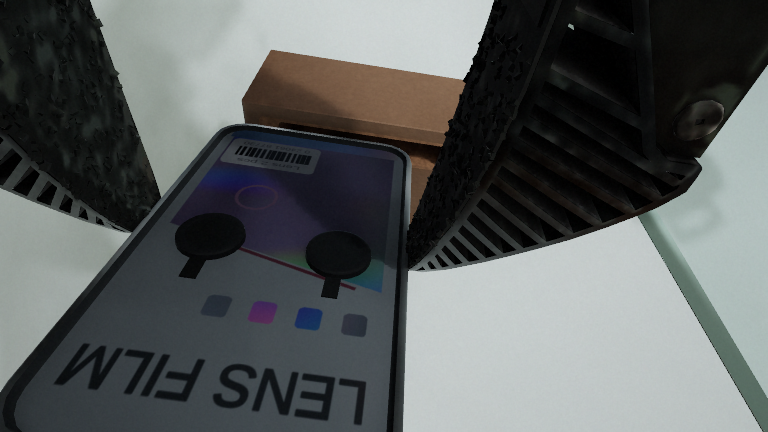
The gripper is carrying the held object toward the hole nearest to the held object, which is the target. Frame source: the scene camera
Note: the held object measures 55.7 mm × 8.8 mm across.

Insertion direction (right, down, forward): [0.10, -0.73, 0.67]
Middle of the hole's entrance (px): (361,146)
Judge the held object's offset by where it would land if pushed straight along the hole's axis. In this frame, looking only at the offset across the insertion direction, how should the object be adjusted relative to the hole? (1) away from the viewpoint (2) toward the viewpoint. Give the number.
1
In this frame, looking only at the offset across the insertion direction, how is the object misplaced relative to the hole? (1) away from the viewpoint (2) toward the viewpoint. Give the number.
2
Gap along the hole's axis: 13 mm
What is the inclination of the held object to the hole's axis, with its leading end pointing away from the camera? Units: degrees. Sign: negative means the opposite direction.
+10.1
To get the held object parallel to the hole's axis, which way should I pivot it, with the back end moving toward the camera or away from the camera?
Away
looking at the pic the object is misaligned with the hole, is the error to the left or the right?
to the left
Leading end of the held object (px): (319,144)
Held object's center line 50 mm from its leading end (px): (274,259)
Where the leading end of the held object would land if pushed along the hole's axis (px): (328,119)
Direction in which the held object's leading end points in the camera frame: [0.07, -0.60, 0.79]
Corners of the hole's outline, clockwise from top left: (277,121), (448,147), (442,169), (279,144)
